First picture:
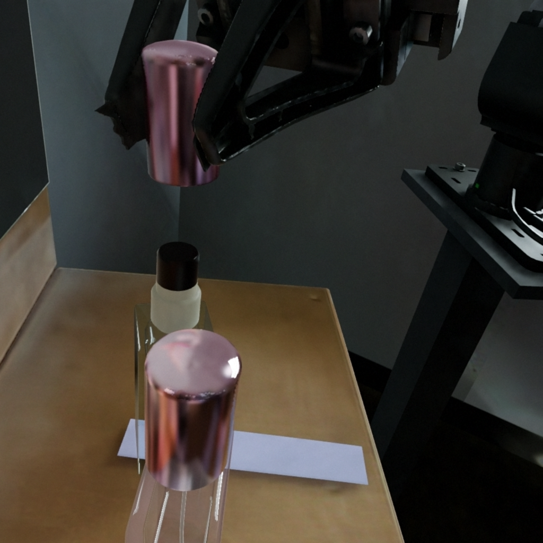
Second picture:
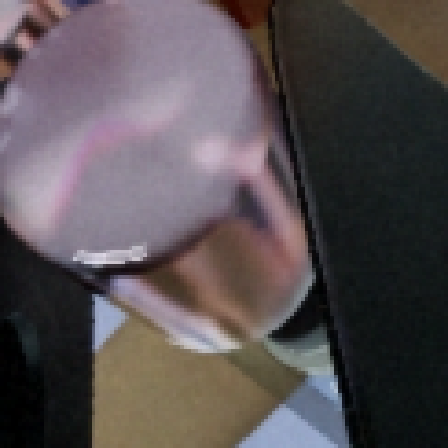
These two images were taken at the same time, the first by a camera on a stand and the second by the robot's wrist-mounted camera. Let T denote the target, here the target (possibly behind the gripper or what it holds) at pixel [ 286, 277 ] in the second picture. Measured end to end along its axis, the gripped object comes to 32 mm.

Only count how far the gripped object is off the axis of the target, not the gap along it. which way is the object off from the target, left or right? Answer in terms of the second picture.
left
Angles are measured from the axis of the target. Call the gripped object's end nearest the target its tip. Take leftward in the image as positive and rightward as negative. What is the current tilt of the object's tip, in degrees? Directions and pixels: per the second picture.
3°
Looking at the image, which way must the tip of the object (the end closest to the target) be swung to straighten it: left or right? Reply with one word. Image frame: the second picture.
right
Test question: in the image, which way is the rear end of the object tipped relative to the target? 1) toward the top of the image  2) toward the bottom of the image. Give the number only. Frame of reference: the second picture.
1
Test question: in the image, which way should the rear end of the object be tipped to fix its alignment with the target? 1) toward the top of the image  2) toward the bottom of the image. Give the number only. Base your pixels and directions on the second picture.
2
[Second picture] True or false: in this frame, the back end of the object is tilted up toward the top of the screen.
True
